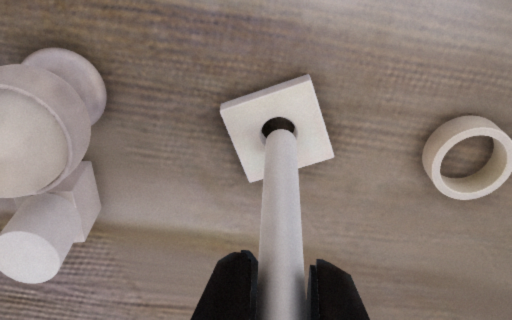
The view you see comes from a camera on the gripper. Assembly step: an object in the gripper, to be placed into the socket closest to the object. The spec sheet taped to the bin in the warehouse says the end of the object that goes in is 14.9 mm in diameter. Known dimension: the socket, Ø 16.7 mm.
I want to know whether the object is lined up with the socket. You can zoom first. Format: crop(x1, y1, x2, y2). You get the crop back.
crop(250, 100, 380, 230)
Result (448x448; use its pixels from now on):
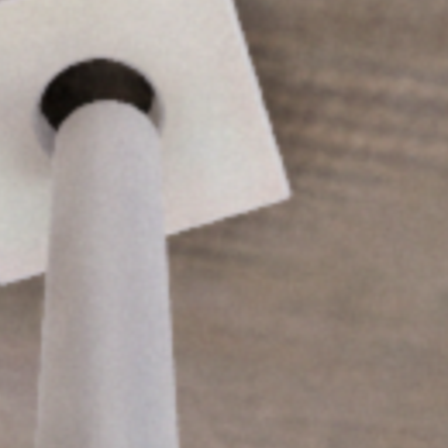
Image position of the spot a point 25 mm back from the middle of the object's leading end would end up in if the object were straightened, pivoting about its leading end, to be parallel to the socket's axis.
(117, 235)
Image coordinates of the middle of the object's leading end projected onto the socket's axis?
(99, 127)
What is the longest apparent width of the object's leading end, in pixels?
106
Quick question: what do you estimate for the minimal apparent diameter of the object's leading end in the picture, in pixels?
94
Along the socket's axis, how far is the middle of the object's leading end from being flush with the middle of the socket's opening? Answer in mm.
3.4 mm
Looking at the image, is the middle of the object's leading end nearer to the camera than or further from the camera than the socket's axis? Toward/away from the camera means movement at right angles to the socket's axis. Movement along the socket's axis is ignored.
Further
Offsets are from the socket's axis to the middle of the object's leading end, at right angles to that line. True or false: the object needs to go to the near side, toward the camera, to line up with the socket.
True
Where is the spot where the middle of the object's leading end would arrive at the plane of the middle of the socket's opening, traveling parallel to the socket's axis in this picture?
(105, 137)
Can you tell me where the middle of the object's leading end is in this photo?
(106, 147)
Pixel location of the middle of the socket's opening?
(98, 116)
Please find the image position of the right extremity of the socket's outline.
(160, 109)
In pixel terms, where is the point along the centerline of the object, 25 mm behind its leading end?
(109, 237)
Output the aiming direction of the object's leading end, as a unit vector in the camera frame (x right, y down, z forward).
[0.03, -0.49, 0.87]
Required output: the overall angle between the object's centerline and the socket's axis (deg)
2
